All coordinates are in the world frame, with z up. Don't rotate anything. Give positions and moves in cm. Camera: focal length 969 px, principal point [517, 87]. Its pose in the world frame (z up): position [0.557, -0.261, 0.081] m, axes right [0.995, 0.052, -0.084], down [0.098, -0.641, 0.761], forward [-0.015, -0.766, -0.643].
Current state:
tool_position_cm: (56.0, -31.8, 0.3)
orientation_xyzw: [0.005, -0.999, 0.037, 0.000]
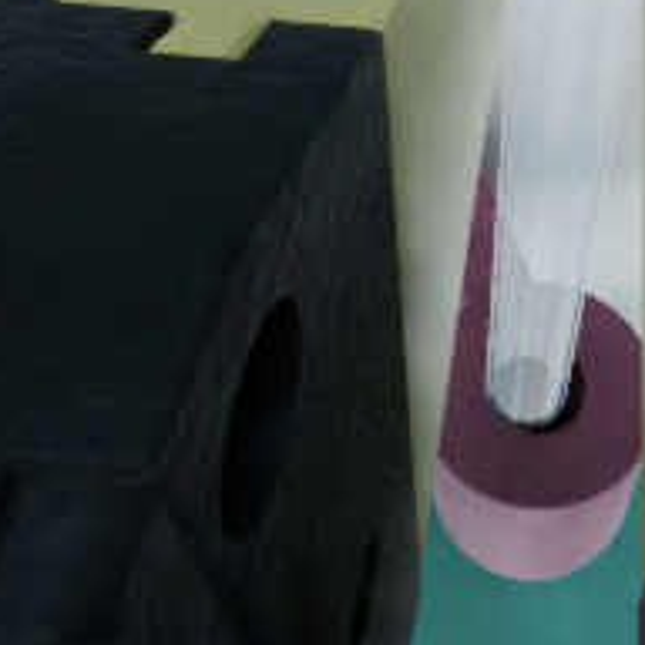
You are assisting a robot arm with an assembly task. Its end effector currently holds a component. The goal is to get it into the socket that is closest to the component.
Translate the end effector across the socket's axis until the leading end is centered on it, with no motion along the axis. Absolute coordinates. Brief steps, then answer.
Now at (56.0, -31.8, 0.3)
Move by (0.2, 0.0, -0.1)
x: 56.0 + 0.2 = 56.2
y: -31.8 + 0.0 = -31.8
z: 0.3 - 0.1 = 0.2
Answer: (56.2, -31.8, 0.2)
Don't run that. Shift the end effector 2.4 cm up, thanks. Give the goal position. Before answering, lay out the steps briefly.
Now at (56.0, -31.8, 0.3)
Move by (0.0, 0.0, 2.4)
x: 56.0 + 0.0 = 56.0
y: -31.8 + 0.0 = -31.8
z: 0.3 + 2.4 = 2.7
Answer: (56.0, -31.8, 2.7)
